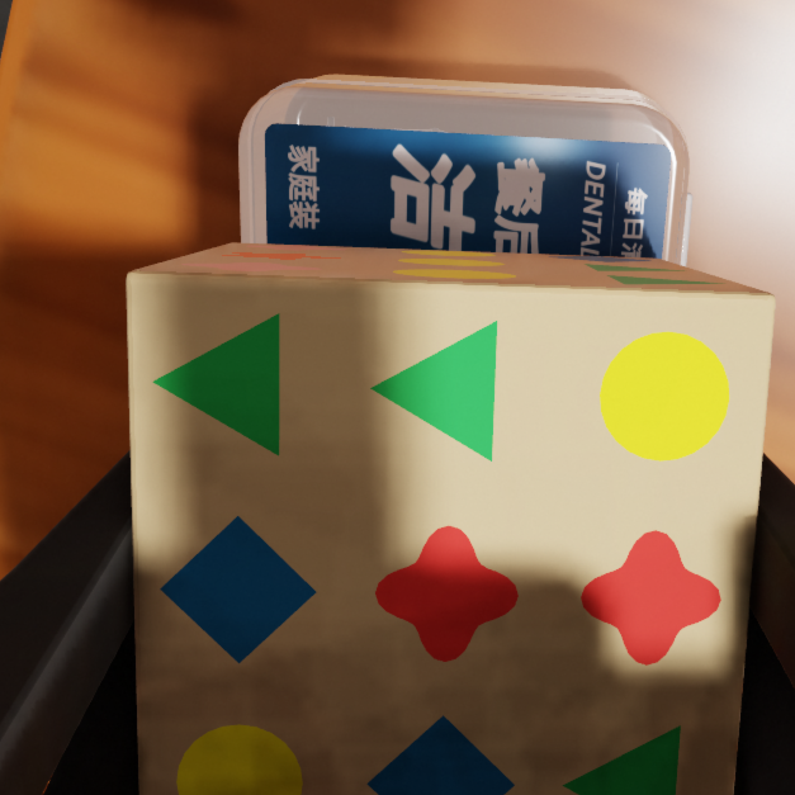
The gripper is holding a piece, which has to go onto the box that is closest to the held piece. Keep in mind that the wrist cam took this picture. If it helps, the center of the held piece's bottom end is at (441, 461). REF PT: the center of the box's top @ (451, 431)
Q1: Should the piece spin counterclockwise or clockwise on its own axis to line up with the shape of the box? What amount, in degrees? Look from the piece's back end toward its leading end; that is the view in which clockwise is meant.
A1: clockwise, 0.4°
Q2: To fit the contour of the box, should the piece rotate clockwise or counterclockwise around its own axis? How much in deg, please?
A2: clockwise, 0.4°
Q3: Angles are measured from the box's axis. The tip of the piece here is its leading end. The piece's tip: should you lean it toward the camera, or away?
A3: toward
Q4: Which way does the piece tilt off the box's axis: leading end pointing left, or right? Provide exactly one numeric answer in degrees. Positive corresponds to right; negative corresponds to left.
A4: -4.0
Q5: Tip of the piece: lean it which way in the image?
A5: Right
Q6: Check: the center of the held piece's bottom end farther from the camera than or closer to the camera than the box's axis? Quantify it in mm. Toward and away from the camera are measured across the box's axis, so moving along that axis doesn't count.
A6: farther, 1.0 mm
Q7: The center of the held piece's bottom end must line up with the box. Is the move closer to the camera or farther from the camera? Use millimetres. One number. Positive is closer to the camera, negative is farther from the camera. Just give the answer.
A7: 1.0
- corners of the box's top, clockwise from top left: (233, 85), (695, 109), (636, 723), (251, 697)
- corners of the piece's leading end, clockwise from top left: (228, 242), (661, 258), (635, 661), (231, 655)
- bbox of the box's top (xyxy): [233, 85, 695, 723]
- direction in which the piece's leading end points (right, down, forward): [-0.06, -0.22, 0.97]
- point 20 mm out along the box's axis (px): (436, 484)
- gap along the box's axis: 9.5 mm
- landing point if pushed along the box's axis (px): (448, 437)
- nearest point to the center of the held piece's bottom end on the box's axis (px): (444, 455)
